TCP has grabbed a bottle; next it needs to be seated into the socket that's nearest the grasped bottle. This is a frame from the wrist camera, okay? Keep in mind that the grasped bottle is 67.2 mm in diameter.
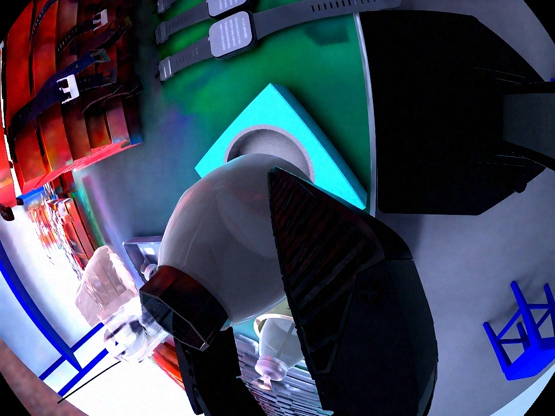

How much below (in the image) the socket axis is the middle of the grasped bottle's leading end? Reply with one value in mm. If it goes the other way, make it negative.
6.6

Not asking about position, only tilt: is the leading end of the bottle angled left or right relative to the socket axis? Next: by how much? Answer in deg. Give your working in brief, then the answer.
Leading end at (266, 210)
50 mm back along its center line: (216, 269)
If it were straight, that would be at (210, 262)
The difference has a component of 5.4 px right
At about 2.13 px/mm, that's 5.4 / 2.13 = 2.5 mm
Its back end leans asin(2.5 / 50) = 3° that way, so its leading end points left
Answer: 3° left

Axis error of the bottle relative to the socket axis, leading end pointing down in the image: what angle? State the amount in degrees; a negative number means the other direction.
-3

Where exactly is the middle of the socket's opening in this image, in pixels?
(264, 175)

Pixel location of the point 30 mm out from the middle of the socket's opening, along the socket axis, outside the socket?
(243, 189)

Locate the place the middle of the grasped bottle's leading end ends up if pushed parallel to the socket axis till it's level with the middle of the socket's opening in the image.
(291, 188)

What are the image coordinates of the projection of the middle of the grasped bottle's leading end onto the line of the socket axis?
(234, 194)
